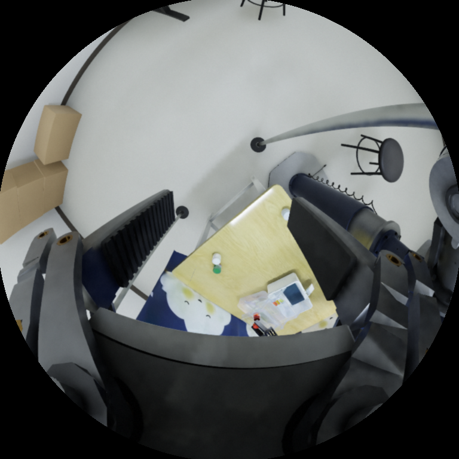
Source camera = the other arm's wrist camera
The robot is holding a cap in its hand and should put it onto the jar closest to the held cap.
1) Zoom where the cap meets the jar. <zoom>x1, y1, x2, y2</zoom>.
<zoom>220, 270, 320, 370</zoom>
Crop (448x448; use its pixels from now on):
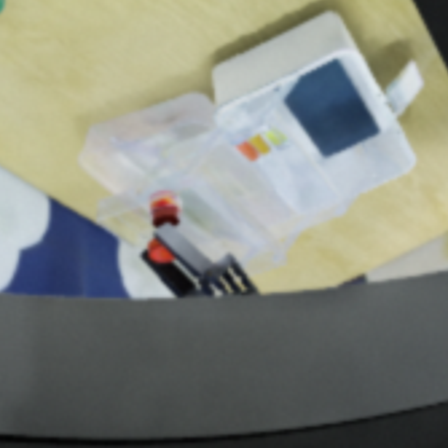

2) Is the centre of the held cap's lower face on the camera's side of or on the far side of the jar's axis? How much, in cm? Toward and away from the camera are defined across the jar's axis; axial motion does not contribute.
Hard to tell from this view: probably between 0.4 cm to the camera's side and 1.9 cm to the far side. I'd look again from closer, or from another side.

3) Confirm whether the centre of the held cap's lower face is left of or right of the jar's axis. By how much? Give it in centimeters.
Can't tell exactly from this view: probably between 1.1 cm left and 0.1 cm right. I'd look again from closer, or from another side.

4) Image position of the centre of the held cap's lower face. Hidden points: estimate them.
(164, 244)

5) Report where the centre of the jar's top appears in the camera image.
(165, 222)

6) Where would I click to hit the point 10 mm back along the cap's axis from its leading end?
(165, 252)

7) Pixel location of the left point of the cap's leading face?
(147, 246)

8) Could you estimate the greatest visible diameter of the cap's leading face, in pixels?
34 px

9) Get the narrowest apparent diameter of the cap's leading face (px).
17 px

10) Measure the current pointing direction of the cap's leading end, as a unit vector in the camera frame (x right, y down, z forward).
[0.03, -0.41, 0.91]

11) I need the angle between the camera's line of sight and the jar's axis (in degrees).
60 degrees

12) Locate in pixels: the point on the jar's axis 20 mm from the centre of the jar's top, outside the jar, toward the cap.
(167, 238)

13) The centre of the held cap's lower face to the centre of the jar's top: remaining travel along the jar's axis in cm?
Unclear at this size: about 0 to 6.9 cm. A closer look would settle it.

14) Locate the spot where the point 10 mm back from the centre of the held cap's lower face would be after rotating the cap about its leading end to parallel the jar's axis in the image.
(164, 253)

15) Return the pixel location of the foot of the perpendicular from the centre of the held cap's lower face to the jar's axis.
(167, 237)

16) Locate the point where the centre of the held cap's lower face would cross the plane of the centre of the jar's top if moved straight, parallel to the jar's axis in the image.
(163, 229)
